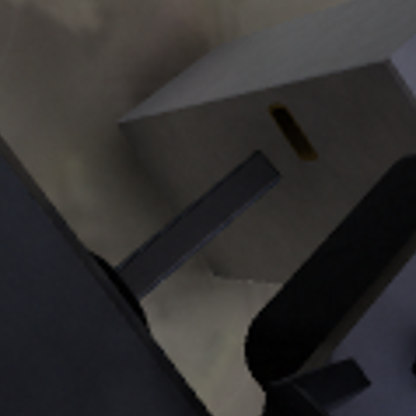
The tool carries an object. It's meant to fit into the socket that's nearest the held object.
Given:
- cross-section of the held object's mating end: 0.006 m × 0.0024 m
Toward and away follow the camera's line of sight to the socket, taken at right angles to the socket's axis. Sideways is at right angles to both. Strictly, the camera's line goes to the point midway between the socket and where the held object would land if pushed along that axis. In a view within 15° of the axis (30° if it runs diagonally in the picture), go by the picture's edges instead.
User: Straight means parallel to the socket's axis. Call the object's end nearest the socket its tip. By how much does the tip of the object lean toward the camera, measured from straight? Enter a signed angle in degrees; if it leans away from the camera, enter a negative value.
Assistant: 4.8°
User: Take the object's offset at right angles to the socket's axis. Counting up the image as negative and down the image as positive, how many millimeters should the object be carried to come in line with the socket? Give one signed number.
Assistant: -1.5 mm
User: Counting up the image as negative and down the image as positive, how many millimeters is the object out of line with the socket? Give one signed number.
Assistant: +1.5 mm
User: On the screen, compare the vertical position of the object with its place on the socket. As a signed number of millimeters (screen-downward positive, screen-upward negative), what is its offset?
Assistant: +1.5 mm
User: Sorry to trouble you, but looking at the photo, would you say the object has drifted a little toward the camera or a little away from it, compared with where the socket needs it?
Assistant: away
